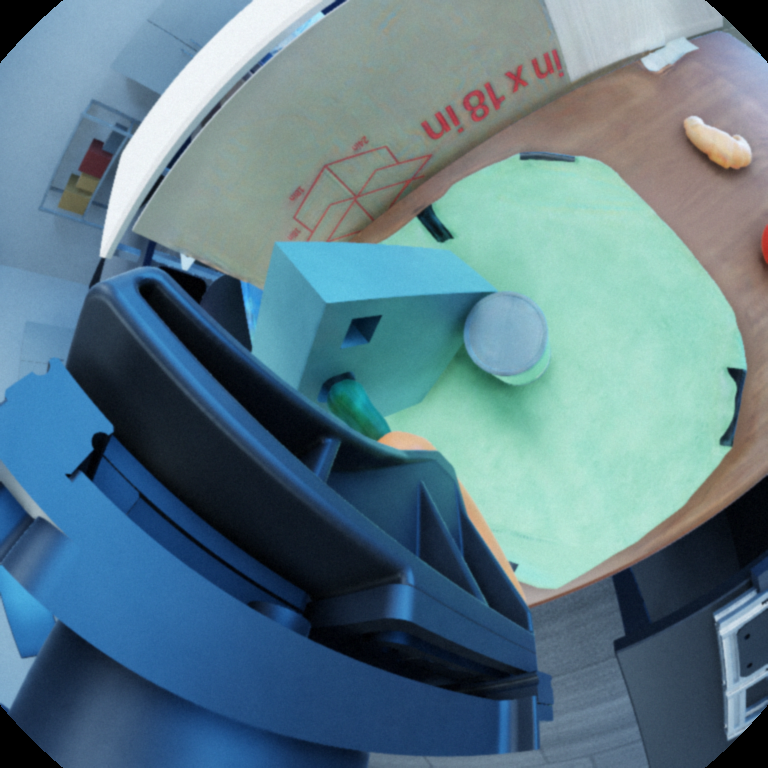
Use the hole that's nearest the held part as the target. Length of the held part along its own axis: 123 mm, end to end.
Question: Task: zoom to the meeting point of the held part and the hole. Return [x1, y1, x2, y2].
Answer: [260, 330, 410, 480]
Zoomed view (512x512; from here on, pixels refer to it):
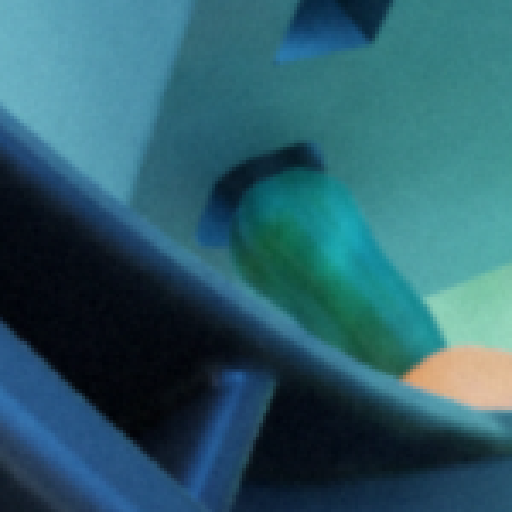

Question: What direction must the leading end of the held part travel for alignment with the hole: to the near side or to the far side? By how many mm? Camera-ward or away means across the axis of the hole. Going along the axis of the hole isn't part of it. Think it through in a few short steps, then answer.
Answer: Leading end at (261, 194), hole at (261, 196)
Gap along the axis ≈ 3.2 mm
Pushed straight in, it lands at (248, 175)
Its miss has a component of 24.3 px to the near side
Scale that way ≈ 3.62 px/mm
Offset = 24.3 / 3.62 = 6.7 mm
Answer: far side, 6.7 mm

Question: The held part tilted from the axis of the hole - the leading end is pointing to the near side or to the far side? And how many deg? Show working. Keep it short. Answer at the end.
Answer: If it were straight, the held part would be seen about 63° from end-on
It's seen about 68° from end-on
Its tail end leans 68 - 63 = 5° to the far side, so its leading end points to the near side
Answer: near side, 5°
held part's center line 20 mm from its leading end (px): (359, 314)
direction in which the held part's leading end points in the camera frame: [-0.63, -0.72, 0.29]
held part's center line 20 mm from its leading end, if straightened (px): (350, 314)
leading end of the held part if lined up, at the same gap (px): (274, 213)
